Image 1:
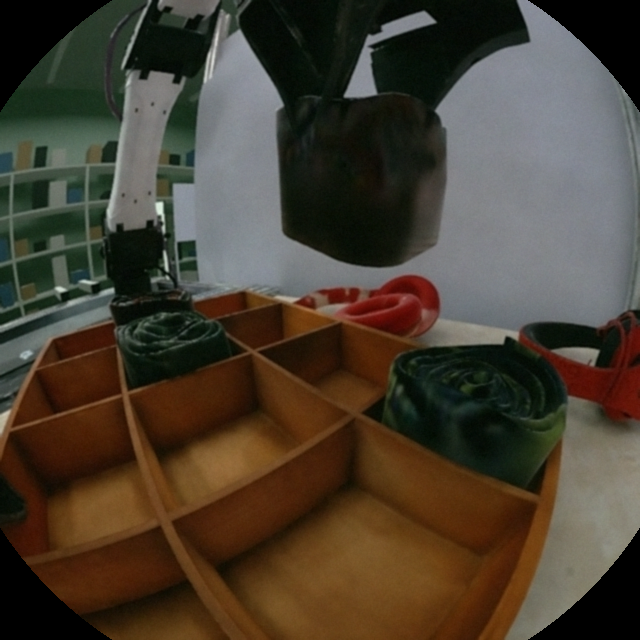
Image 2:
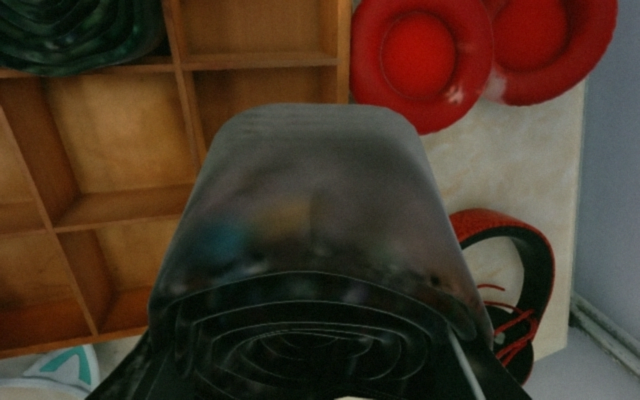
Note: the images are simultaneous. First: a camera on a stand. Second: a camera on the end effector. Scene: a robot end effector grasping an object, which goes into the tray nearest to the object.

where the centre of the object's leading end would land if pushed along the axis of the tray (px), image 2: (287, 139)
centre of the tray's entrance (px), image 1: (346, 352)
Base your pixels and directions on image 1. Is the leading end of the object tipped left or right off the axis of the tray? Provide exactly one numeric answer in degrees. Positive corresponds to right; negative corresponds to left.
-4
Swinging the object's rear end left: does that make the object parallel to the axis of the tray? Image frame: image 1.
yes
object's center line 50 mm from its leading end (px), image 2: (315, 306)
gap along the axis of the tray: 74.4 mm
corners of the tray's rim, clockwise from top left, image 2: (182, 70), (337, 64), (335, 195), (207, 210)
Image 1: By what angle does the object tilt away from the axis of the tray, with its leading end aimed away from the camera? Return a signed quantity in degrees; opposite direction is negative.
20
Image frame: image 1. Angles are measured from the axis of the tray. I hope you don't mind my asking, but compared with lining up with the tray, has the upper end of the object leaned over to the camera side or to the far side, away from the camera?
Camera side
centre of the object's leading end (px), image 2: (315, 194)
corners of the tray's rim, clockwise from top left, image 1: (255, 351), (342, 321), (432, 351), (353, 411)
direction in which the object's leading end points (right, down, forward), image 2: [0.00, -0.69, 0.72]
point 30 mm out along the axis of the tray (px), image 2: (275, 159)
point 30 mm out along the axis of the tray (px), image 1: (347, 306)
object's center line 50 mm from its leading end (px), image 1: (367, 144)
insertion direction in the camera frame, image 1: [0.01, 0.94, 0.33]
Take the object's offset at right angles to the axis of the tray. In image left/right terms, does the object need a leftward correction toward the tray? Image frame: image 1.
Yes
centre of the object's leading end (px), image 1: (360, 229)
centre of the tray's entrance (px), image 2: (269, 141)
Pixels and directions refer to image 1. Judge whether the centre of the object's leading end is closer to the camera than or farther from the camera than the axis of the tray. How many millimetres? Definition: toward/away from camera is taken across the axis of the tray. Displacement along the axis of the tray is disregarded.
farther, 8.5 mm
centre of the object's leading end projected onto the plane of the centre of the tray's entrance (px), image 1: (356, 347)
